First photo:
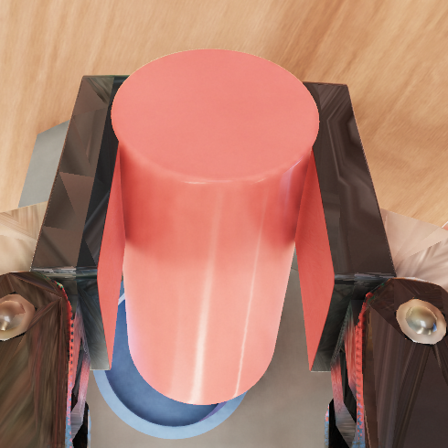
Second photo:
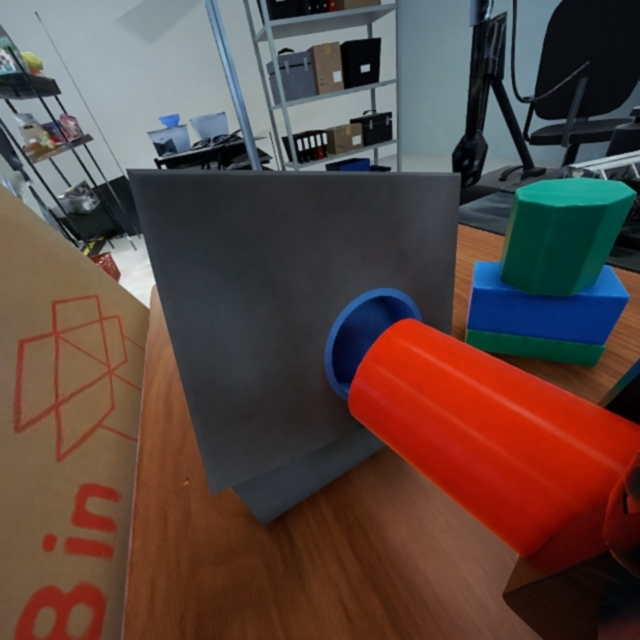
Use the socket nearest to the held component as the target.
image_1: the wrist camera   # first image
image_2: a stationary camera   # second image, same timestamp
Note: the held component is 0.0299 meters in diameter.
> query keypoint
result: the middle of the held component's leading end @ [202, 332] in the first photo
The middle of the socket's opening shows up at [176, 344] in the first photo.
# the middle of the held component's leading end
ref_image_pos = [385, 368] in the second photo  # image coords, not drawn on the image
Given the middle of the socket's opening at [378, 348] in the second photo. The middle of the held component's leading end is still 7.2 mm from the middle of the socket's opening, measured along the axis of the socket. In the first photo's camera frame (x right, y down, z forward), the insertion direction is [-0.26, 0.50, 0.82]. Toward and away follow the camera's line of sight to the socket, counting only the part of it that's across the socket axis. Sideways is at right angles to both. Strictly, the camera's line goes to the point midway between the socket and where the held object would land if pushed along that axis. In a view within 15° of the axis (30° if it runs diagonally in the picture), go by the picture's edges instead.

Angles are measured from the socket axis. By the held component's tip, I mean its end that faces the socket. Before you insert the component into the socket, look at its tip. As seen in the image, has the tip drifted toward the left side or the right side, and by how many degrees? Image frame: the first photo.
The right side, 10 degrees
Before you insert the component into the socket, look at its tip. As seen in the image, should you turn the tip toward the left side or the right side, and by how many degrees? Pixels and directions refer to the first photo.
The left side, 10 degrees
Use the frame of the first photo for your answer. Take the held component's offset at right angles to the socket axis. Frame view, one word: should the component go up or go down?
down
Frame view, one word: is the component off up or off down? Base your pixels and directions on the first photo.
up
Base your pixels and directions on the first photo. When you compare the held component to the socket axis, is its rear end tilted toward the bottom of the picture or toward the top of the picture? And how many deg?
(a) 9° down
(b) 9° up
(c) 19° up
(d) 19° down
c
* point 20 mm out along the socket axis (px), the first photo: [195, 325]
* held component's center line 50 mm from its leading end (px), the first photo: [213, 159]
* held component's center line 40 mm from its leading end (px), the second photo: [569, 485]
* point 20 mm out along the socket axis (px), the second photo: [434, 376]
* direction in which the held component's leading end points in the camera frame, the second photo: [-0.68, -0.42, 0.61]
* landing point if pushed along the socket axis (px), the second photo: [368, 359]
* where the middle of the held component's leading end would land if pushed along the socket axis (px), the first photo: [195, 339]
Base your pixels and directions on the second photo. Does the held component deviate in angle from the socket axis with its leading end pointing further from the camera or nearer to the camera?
nearer
